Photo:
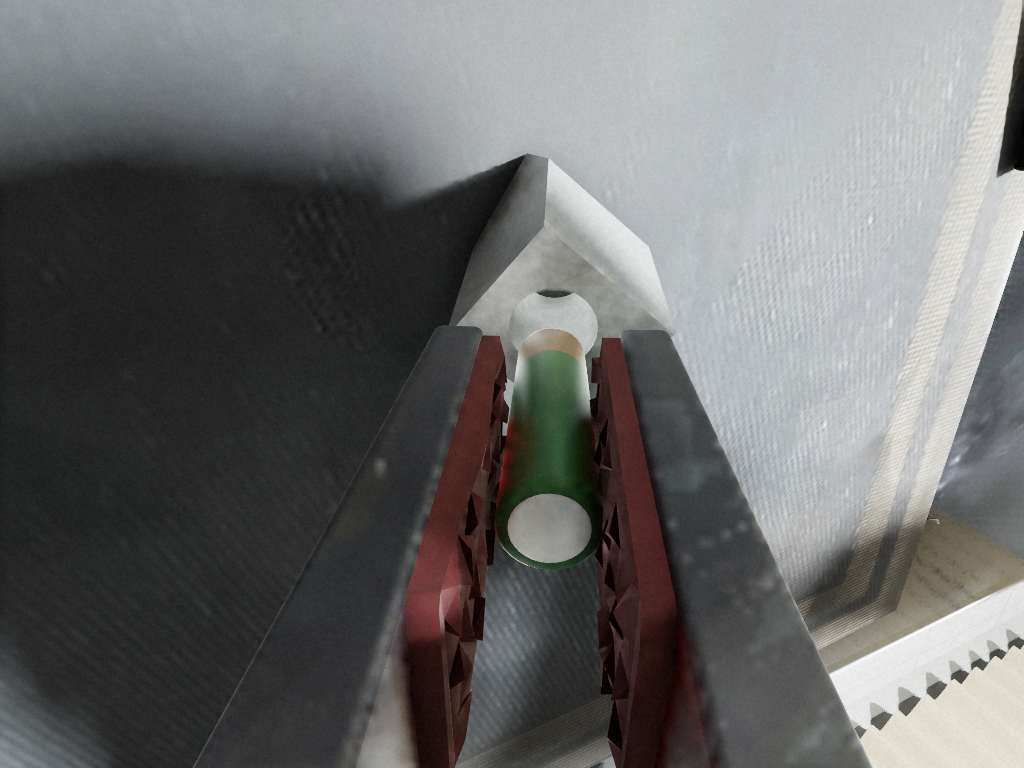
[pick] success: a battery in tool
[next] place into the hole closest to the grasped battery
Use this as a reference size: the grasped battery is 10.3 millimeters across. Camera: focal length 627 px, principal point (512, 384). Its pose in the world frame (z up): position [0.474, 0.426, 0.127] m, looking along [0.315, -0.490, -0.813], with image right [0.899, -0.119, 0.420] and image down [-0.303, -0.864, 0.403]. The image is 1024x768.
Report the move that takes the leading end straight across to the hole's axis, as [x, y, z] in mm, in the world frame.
[0.3, 2.1, 0.3]
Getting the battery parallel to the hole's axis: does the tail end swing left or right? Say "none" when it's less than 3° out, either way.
none
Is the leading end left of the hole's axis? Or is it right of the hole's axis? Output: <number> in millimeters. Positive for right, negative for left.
0
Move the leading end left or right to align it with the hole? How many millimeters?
0 mm
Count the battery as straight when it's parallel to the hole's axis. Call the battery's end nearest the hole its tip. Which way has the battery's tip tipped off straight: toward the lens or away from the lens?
Away from the lens, by 10°.
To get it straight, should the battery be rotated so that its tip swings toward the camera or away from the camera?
Toward the camera
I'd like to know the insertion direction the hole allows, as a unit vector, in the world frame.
[0.49, 0.06, -0.87]
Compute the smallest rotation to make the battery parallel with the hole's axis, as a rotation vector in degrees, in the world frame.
[8, -1, 5]
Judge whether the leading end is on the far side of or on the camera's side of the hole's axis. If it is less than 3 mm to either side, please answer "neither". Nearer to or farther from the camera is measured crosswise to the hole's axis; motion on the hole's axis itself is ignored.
neither
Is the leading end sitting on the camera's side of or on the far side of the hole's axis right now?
Far side
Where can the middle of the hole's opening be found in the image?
(553, 329)
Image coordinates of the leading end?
(551, 355)
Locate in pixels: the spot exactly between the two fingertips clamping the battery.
(549, 399)
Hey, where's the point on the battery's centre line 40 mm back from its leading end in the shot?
(549, 502)
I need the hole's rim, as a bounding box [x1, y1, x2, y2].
[509, 288, 597, 366]
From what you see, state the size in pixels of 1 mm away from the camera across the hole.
5.5
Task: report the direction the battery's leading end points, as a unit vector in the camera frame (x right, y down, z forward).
[0.06, -0.40, 0.91]
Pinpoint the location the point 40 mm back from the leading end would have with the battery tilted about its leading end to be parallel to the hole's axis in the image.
(546, 554)
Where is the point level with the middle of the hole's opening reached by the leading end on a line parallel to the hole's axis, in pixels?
(551, 341)
